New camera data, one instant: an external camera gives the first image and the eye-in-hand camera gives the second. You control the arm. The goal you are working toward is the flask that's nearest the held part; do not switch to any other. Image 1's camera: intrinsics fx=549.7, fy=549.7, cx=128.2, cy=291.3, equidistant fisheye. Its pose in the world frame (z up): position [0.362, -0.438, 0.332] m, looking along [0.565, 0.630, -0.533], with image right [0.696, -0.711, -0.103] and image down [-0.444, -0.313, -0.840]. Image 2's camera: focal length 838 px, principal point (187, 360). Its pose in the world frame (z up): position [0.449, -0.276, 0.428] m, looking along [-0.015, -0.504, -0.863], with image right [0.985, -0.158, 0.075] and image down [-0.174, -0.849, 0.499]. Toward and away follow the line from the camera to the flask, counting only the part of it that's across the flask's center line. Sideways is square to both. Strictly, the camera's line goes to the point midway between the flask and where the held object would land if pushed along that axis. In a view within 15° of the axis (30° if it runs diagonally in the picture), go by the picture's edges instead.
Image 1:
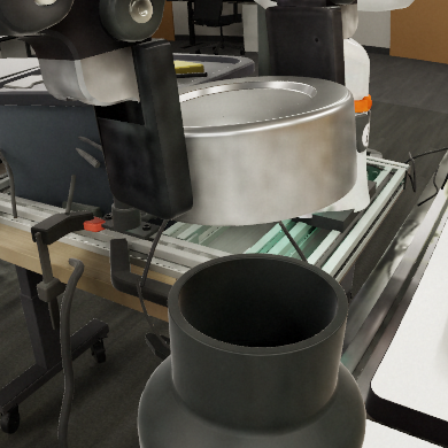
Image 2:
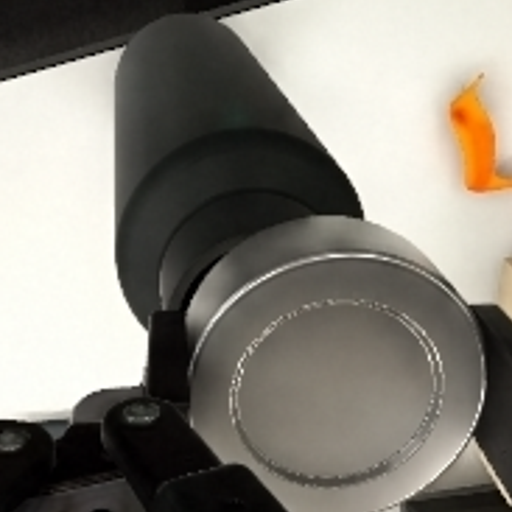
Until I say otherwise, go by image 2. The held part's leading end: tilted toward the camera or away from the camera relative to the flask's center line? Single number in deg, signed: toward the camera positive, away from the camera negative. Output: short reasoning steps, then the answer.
If it were straight, the held part would be seen about 32° from end-on
It's seen about 27° from end-on
Its rear end leans 32 - 27 = 5° toward the camera, so its leading end points away from the camera
Final answer: -5
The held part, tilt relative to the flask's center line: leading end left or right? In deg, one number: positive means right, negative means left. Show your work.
Leading end at (317, 348)
20 mm back along its center line: (335, 394)
If it were straight, that would be at (339, 401)
The difference has a component of 2.2 px left
At about 5.48 px/mm, that's 2.2 / 5.48 = 0.4 mm
Its rear end leans asin(0.4 / 20) = 1° that way, so its leading end points right
Final answer: 1
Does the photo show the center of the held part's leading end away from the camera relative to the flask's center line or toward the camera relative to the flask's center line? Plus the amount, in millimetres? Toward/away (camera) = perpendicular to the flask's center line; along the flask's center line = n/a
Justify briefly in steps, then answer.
Image 2: leading end at (317, 348), flask at (265, 325)
Image 1: leading end at (247, 179), flask at (258, 296)
Let g be the gap along the axis, d the offset away from image 2's camera, and s the offset to the right in image 2
s ≈ 8.8 mm
In image 2 it looks 8.0 mm out along the axis: 0.49 g + 0.87 d - 0.04 s = 8.0
In image 1 it looks 29.8 mm out along the axis: 0.84 g - 0.18 d + 0.52 s = 29.8
Solving: g = 28.6 mm, d = -6.5 mm
Final answer: 6.5 mm toward
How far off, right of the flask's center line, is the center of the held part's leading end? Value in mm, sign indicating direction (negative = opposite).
8.8
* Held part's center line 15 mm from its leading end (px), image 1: (240, 123)
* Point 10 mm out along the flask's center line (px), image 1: (259, 263)
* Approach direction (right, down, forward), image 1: [0.10, 0.84, 0.53]
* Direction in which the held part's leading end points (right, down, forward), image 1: [0.19, 0.85, 0.50]
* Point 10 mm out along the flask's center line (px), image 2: (272, 345)
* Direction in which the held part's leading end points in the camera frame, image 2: [-0.02, -0.43, 0.90]
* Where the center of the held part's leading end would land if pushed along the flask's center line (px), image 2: (291, 289)
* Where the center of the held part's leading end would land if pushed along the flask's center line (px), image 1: (247, 275)
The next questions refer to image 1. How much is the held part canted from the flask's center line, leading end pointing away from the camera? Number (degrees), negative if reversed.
-1
